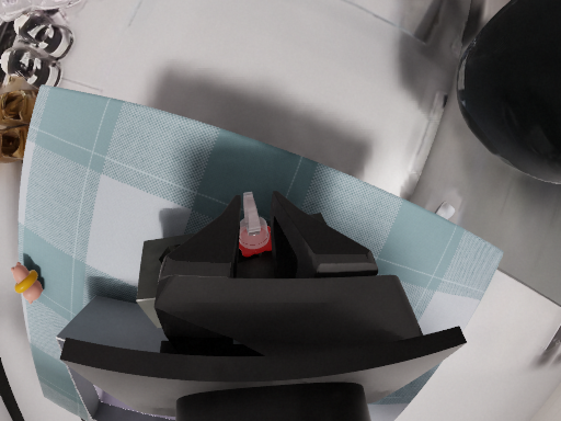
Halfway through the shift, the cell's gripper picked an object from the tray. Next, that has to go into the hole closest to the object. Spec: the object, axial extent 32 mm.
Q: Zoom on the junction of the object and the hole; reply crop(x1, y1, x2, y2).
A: crop(210, 180, 330, 300)
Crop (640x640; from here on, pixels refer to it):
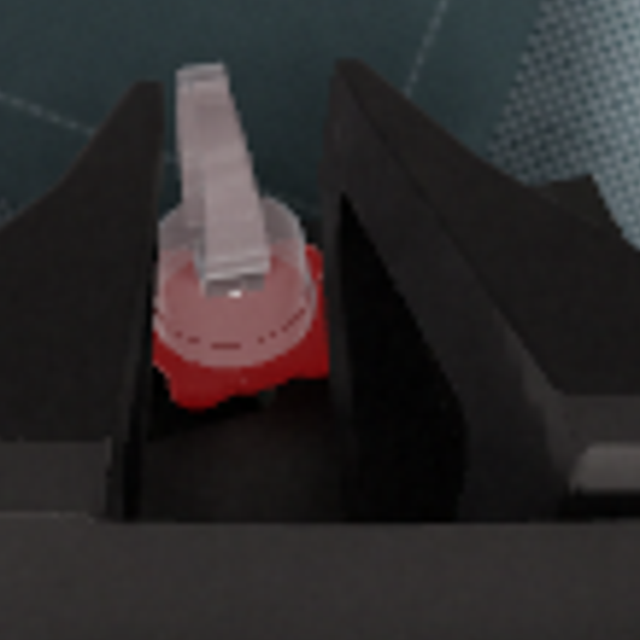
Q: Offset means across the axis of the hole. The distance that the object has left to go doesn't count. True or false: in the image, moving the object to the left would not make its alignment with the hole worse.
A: True
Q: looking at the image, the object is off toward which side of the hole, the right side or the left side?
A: the right side
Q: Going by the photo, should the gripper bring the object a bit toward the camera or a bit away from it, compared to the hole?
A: A bit toward the camera, 1.8 mm.
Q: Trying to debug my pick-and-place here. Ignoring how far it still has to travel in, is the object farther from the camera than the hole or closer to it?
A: Farther
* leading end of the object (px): [238, 328]
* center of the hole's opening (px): [165, 354]
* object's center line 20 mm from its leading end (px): [222, 186]
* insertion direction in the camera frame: [0.00, 0.75, 0.66]
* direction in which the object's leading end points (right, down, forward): [0.01, 0.75, 0.66]
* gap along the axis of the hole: 0.7 mm
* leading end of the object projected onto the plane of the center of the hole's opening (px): [238, 333]
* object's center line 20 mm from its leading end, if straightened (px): [224, 187]
